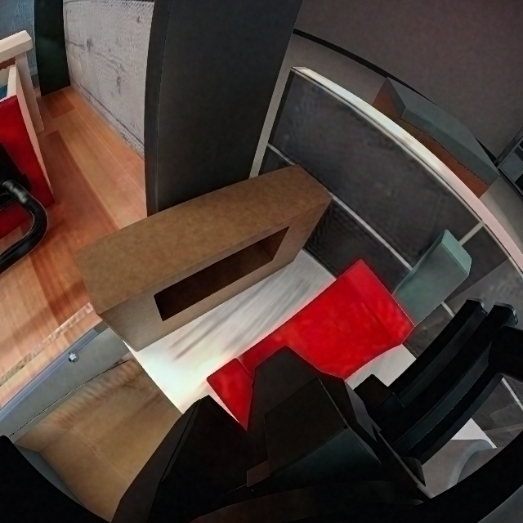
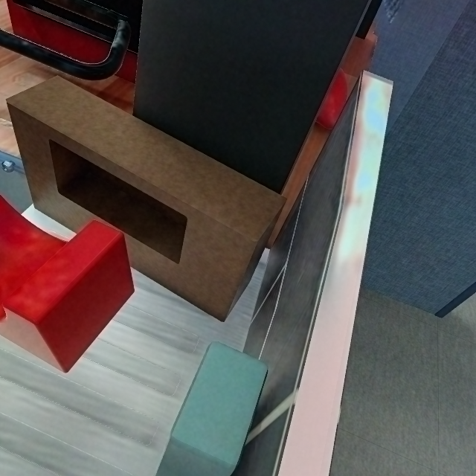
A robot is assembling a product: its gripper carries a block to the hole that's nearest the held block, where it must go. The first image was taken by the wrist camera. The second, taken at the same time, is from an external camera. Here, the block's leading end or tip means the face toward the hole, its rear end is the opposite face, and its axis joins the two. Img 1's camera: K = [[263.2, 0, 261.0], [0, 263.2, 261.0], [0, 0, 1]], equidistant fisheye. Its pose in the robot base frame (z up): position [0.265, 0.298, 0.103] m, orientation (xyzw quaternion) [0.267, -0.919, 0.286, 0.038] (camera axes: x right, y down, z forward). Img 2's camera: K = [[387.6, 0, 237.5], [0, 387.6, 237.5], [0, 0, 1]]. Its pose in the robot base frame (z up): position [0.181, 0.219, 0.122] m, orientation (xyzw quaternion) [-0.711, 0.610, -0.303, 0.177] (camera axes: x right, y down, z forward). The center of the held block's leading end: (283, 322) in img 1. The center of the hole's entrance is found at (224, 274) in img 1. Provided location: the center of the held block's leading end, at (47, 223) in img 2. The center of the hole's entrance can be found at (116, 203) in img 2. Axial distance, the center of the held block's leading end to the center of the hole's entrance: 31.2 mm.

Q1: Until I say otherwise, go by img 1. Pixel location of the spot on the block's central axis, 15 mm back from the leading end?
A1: (312, 357)

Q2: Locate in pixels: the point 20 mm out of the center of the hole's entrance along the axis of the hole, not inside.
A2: (253, 313)

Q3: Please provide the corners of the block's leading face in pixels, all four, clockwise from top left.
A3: (204, 378), (361, 257), (330, 286), (208, 378)

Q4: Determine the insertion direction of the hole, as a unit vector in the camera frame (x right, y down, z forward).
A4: [-0.59, -0.75, 0.30]

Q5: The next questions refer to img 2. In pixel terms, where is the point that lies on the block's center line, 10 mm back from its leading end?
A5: (21, 245)

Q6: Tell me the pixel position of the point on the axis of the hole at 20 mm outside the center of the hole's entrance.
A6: (78, 235)

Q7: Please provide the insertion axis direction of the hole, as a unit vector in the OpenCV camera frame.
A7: [0.46, -0.62, 0.64]

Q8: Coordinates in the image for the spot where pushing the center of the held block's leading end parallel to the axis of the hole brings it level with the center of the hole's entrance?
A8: (115, 171)

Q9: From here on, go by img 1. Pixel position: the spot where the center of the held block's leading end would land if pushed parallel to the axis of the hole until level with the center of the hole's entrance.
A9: (230, 252)

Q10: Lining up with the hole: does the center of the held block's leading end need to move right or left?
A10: left

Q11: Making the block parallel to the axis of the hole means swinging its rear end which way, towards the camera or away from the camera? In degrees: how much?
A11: 2 deg towards

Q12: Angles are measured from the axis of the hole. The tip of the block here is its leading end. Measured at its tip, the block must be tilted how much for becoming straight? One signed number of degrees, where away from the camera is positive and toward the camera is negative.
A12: +2°

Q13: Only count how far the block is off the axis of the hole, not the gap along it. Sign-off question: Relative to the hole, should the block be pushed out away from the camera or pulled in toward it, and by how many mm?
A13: Out away from the camera, 15.4 mm

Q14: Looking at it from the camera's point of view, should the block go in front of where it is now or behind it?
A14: behind

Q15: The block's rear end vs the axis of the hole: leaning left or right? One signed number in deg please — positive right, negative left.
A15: 1

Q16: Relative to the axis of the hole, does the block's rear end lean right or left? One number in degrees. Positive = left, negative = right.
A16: -1

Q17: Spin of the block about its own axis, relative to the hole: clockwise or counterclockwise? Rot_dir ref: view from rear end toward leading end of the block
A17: counterclockwise

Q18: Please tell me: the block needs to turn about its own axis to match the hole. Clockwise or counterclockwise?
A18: clockwise

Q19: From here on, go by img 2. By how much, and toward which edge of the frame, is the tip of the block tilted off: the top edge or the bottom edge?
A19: 2° toward the top edge

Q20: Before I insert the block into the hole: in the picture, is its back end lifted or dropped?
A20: Dropped
